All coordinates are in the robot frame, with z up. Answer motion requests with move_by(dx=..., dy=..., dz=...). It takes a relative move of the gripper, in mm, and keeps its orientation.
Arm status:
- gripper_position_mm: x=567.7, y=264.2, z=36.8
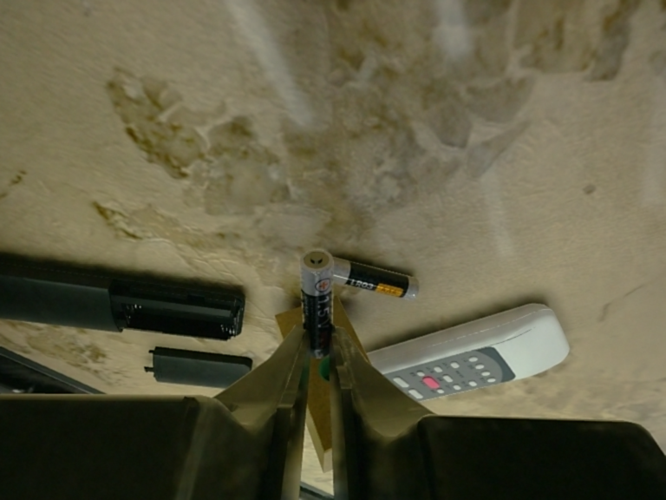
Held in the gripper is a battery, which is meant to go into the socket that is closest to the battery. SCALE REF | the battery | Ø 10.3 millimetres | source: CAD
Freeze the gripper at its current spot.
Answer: move_by(dx=0.0, dy=0.0, dz=0.0)
